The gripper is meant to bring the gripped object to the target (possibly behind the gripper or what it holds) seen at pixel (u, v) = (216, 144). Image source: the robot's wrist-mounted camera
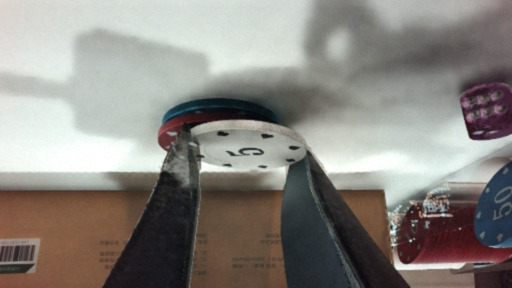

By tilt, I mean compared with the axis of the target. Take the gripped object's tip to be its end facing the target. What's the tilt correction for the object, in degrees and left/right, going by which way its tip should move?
3° left
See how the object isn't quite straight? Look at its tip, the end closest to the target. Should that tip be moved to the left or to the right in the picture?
Left
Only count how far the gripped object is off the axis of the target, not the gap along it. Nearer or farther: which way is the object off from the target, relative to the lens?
Nearer
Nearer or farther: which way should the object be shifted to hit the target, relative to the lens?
Farther
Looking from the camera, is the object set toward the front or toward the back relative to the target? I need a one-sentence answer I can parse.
It is set toward the front.
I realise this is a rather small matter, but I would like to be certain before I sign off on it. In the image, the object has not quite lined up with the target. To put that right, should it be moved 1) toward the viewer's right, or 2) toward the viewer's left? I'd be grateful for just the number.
2
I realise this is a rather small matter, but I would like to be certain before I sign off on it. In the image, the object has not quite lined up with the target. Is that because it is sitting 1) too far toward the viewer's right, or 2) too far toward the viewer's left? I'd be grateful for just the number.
1
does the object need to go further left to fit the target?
yes
